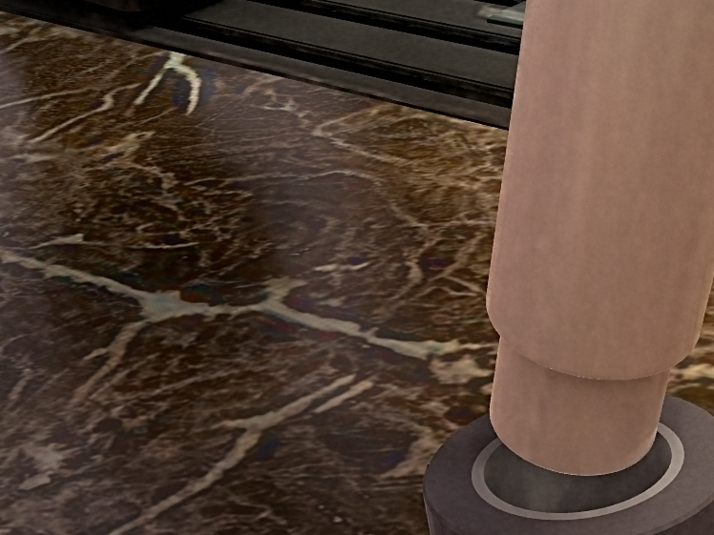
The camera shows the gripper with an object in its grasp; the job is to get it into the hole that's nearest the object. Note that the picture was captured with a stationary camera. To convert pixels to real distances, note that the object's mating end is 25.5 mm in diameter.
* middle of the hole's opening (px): [576, 462]
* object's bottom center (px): [571, 426]
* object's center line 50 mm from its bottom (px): [624, 142]
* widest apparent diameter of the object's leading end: 168 px
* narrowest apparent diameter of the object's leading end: 101 px
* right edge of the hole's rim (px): [671, 449]
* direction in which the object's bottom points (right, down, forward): [-0.07, 0.81, 0.59]
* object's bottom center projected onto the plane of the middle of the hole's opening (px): [576, 462]
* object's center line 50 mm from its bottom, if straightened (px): [526, 120]
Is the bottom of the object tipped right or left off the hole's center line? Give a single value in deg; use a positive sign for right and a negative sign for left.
-15
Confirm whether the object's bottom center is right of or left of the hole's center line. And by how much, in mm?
0 mm
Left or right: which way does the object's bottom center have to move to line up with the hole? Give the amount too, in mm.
0 mm
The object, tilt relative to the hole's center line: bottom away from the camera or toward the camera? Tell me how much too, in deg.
away, 10 degrees
